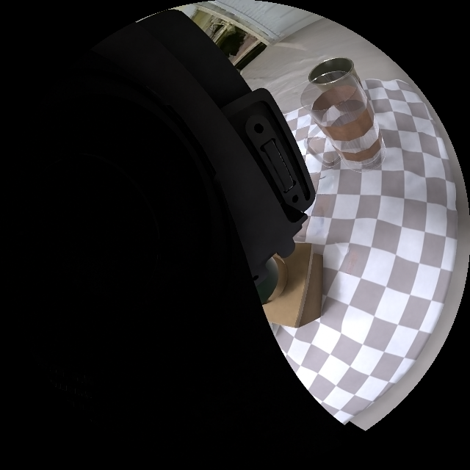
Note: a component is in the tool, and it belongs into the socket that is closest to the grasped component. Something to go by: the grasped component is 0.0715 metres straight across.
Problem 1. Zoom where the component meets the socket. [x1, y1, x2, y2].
[190, 230, 310, 350]
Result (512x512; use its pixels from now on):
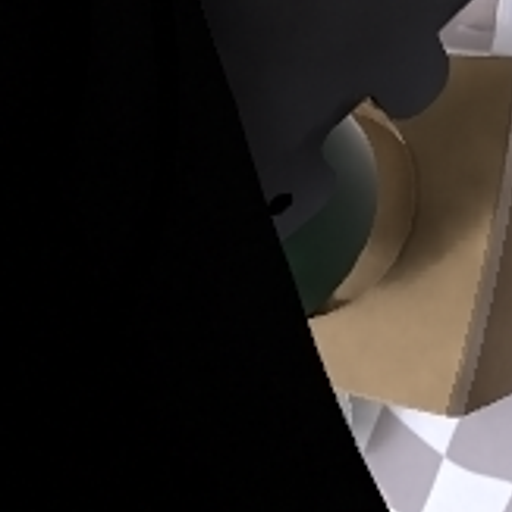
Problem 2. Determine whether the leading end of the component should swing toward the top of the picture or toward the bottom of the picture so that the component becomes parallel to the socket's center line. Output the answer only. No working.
up
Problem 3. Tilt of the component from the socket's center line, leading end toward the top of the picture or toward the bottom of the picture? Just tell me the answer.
down
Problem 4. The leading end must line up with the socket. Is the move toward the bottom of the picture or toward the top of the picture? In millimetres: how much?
10.7 mm up
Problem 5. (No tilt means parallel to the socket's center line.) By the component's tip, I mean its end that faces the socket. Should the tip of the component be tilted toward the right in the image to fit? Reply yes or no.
no
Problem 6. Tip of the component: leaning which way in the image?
Right
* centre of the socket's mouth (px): [294, 200]
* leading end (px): [247, 211]
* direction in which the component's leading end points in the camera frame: [0.55, 0.60, 0.57]
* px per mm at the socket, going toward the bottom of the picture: 3.2
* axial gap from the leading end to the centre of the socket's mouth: 25.7 mm
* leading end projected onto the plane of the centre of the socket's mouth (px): [283, 236]
